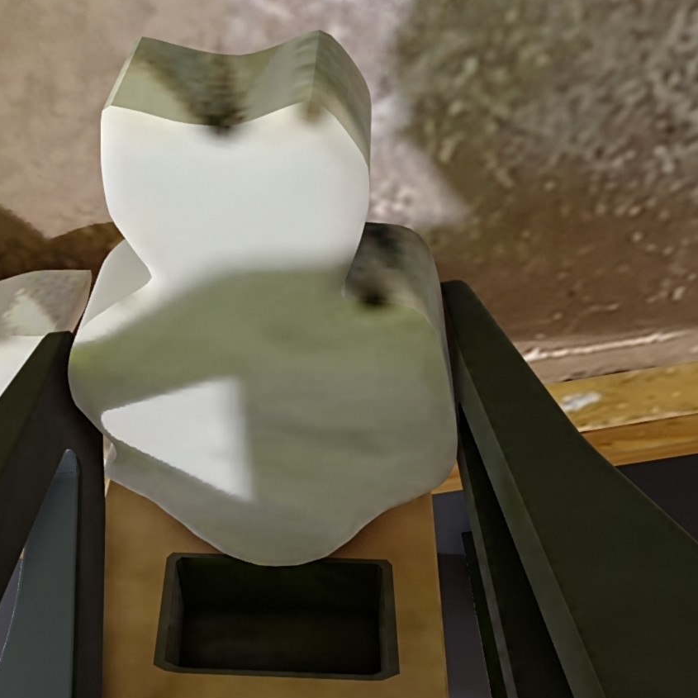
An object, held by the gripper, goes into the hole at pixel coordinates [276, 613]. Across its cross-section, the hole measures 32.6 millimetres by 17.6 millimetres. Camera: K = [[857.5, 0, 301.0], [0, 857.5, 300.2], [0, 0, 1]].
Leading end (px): (270, 527)
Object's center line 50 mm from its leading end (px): (256, 305)
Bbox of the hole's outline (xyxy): [157, 556, 389, 675]
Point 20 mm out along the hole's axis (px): (272, 534)
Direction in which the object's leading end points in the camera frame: [0.01, 0.71, 0.70]
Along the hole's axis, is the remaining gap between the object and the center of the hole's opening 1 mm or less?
Yes
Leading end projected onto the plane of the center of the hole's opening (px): (270, 530)
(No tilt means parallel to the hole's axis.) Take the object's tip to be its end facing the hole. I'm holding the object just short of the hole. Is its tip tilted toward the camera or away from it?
Away from the camera.
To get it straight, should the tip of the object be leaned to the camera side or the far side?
Lean it 4° to the camera side.
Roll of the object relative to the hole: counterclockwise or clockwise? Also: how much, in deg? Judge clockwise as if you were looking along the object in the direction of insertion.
Clockwise, 4 degrees
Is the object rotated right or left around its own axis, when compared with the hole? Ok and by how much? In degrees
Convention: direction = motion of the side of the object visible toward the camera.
Left, 4 degrees
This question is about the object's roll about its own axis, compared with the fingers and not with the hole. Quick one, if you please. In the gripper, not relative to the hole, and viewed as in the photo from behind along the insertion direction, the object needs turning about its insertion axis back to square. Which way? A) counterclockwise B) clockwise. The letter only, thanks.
A
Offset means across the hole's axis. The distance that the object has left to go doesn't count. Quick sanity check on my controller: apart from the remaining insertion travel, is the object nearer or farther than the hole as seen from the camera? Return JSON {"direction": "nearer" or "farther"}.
{"direction": "farther"}
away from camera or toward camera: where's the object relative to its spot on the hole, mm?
away from camera, 14 mm
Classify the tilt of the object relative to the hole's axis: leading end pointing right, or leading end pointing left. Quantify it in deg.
0 degrees
